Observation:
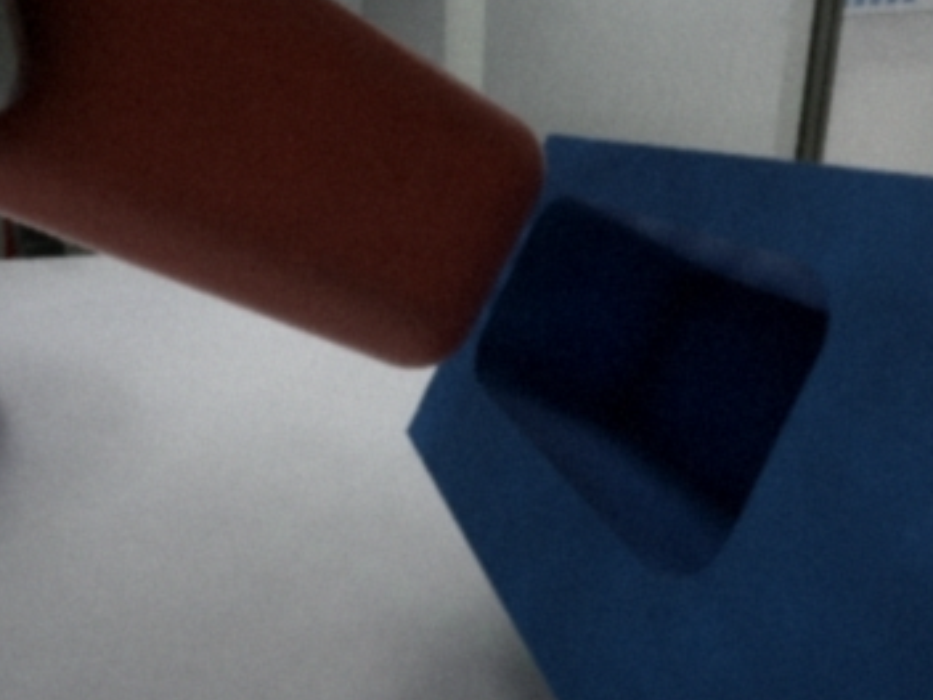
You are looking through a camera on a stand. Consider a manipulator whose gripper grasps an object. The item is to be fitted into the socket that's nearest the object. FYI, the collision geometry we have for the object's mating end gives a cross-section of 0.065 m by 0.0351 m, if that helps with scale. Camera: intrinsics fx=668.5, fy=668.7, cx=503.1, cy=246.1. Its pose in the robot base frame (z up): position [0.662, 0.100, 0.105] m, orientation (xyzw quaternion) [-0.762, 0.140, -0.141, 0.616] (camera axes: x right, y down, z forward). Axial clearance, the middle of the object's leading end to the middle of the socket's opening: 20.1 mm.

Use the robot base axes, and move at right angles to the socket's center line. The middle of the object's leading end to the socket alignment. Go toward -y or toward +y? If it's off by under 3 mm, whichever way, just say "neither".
-y
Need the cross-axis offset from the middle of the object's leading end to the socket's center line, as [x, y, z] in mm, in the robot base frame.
[-1.2, -23.6, -2.5]
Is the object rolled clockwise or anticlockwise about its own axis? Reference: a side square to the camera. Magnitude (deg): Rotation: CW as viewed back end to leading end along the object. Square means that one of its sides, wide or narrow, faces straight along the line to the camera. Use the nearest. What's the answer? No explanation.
1° anticlockwise
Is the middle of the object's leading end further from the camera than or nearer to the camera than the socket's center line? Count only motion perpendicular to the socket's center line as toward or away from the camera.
Further
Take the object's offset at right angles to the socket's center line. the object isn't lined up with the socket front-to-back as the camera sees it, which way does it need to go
forward, toward the camera
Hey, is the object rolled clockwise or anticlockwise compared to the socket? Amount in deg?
2° anticlockwise
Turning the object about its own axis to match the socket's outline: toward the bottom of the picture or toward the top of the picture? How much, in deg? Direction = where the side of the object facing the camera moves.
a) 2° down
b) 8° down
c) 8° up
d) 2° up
a
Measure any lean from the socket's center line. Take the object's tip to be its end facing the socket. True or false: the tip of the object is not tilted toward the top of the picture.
True
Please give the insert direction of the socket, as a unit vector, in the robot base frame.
[0.90, 0.00, -0.43]
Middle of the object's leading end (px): (439, 235)
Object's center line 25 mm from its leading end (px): (297, 162)
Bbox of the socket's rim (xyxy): [464, 188, 858, 617]
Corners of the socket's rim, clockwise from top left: (550, 188), (858, 275), (690, 617), (464, 368)
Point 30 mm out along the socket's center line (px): (418, 259)
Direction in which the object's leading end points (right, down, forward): [0.79, 0.42, 0.44]
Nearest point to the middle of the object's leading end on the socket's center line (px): (483, 287)
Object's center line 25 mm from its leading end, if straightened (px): (293, 168)
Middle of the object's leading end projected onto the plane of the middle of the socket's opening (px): (536, 279)
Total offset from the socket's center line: 23.8 mm
